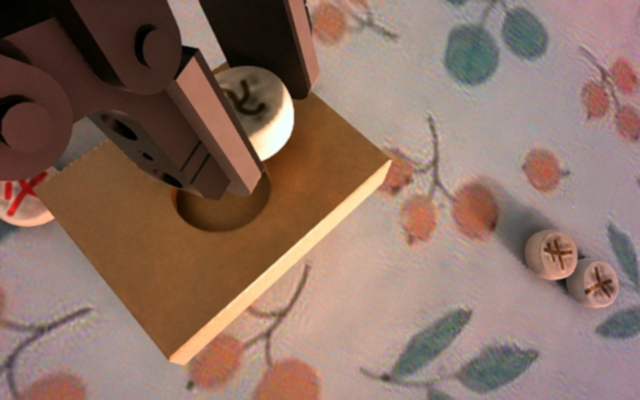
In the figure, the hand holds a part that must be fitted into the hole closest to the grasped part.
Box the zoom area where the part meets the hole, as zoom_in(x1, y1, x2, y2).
zoom_in(100, 40, 350, 290)
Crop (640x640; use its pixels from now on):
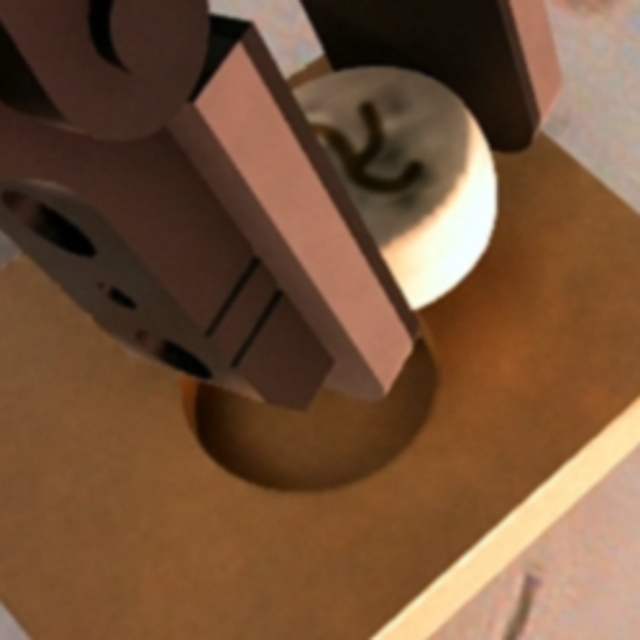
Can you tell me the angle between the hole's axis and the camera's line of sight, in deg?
27.9°
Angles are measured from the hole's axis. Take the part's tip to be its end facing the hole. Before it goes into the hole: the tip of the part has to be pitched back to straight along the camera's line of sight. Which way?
Away from the lens
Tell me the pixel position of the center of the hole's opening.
[310, 372]
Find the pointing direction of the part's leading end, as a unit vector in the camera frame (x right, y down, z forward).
[0.14, 0.48, 0.87]
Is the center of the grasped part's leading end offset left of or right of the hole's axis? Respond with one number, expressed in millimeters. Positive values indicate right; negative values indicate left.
10.5
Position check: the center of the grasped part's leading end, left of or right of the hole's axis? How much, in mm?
right, 10.5 mm
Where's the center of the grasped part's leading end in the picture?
[380, 226]
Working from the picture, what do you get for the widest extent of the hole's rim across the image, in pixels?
259 px
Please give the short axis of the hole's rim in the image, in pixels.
225 px
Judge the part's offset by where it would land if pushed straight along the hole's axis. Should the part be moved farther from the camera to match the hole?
No
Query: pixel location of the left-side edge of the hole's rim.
[181, 403]
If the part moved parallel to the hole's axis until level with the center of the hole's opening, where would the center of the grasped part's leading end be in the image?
[394, 303]
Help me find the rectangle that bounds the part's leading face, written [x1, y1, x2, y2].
[265, 135, 498, 327]
